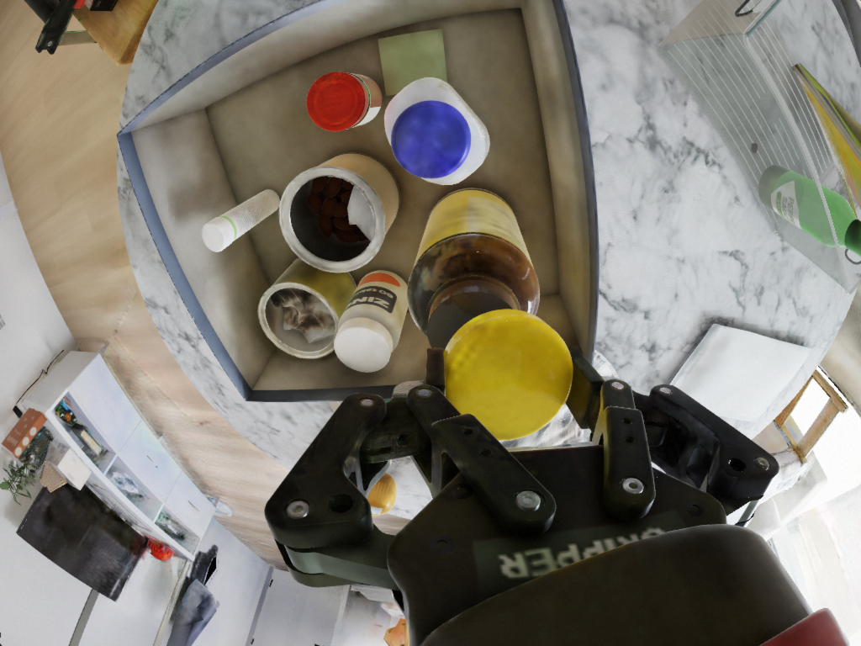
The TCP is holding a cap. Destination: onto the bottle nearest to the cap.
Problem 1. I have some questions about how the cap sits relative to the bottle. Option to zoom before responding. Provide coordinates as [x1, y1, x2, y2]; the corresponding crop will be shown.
[370, 240, 610, 480]
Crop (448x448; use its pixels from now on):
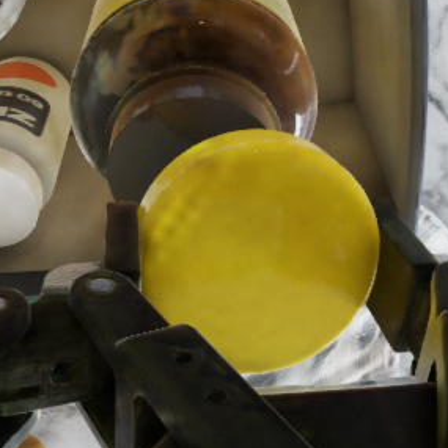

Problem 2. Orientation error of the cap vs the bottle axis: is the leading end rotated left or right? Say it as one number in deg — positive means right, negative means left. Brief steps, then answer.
Leading end at (249, 244)
10 mm back along its center line: (256, 260)
If it were straight, that would be at (251, 273)
The difference has a component of 5.0 px right
At about 4.39 px/mm, that's 5.0 / 4.39 = 1.1 mm
Its rear end leans asin(1.1 / 10) = 6° that way, so its leading end points left
Answer: -6

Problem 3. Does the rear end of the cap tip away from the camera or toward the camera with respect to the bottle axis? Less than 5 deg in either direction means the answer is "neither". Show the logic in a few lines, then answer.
Leading end at (249, 244)
10 mm back along its center line: (256, 260)
If it were straight, that would be at (251, 273)
The difference has a component of 10.7 px toward the camera
At about 3.18 px/mm, that's 10.7 / 3.18 = 3.4 mm
Its rear end leans asin(3.4 / 10) = 20° that way, so its leading end points away from the camera
Answer: Toward

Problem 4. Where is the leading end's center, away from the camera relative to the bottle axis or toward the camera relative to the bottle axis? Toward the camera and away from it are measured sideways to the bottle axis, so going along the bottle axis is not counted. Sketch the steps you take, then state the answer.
Leading end at (249, 244), bottle at (194, 175)
Gap along the axis ≈ 34.7 mm
Pushed straight on, it lands at (241, 162)
Its miss has a component of 10.9 px toward the camera
Scale that way ≈ 2.9 px/mm
Offset = 10.9 / 2.9 = 3.8 mm
Answer: Toward

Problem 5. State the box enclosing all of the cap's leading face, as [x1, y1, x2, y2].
[130, 129, 361, 346]

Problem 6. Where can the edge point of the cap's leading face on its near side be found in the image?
(240, 128)

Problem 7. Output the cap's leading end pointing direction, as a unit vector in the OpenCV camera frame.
[0.02, -0.24, 0.97]

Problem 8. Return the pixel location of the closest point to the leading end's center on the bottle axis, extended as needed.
(194, 258)
